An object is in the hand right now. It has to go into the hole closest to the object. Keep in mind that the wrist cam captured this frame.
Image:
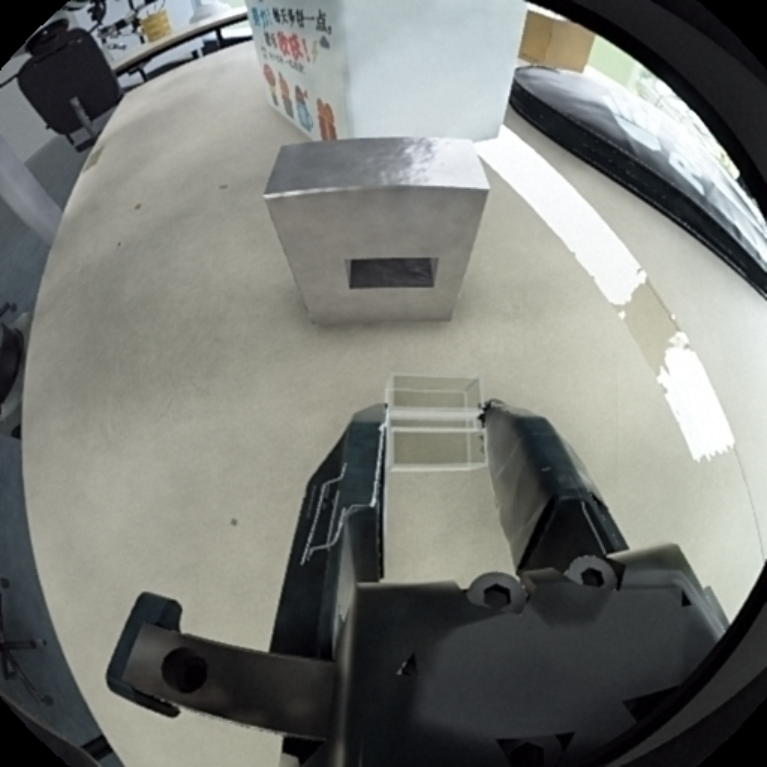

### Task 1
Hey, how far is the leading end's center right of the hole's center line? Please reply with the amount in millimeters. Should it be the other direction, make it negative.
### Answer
11.1
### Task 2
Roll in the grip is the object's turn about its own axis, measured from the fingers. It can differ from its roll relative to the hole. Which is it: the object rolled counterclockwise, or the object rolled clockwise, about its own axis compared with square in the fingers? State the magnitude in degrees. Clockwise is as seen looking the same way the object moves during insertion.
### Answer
clockwise, 6 deg
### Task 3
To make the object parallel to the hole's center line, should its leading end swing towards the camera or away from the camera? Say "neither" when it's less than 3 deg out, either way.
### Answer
neither
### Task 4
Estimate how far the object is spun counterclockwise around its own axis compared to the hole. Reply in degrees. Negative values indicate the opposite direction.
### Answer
-6
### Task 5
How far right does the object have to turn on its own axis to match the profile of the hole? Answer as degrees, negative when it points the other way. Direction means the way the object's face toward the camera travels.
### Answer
-6
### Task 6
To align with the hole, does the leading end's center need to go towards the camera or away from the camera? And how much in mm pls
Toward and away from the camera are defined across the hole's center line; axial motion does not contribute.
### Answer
towards, 11.8 mm
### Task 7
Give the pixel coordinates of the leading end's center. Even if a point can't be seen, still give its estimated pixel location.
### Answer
[431, 382]
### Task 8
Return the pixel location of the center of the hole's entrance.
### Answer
[391, 273]
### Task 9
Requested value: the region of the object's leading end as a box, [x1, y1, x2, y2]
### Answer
[384, 372, 481, 390]
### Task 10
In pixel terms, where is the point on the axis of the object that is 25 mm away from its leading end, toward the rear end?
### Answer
[434, 460]
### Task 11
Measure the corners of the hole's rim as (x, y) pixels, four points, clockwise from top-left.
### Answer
[344, 259], [439, 257], [433, 287], [349, 289]
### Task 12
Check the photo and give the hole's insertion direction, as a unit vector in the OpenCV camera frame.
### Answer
[-0.01, -0.94, 0.34]
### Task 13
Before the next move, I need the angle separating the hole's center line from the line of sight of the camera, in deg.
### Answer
52 deg
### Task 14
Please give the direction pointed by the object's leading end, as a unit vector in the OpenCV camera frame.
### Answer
[0.00, -0.95, 0.32]
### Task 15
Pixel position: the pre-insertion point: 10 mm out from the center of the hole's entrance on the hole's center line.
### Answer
[392, 297]
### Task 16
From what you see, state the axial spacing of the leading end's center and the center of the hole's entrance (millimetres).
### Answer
35.2 mm
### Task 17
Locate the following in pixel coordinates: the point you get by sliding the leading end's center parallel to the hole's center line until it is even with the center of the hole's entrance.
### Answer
[424, 291]
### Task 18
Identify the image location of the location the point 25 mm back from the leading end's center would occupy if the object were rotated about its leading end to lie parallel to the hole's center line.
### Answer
[435, 459]
